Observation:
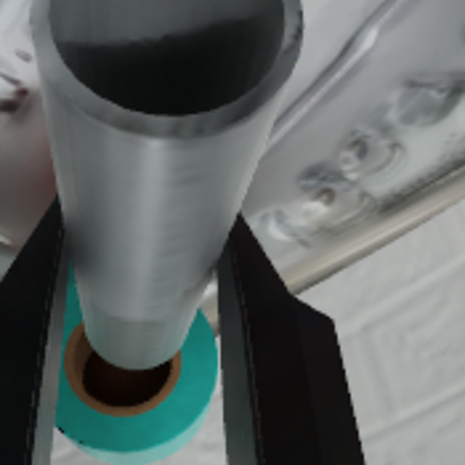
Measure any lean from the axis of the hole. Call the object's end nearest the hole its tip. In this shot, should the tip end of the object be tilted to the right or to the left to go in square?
It should be tilted to the right.

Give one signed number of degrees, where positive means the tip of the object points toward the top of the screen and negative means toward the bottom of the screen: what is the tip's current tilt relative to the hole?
4

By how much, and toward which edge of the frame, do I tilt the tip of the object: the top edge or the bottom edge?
4° toward the bottom edge

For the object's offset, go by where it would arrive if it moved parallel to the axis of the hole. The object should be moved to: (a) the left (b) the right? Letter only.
a

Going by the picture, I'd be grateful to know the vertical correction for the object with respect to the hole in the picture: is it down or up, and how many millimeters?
Down, 5 mm

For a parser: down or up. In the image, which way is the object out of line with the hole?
up

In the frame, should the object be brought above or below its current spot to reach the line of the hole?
Below
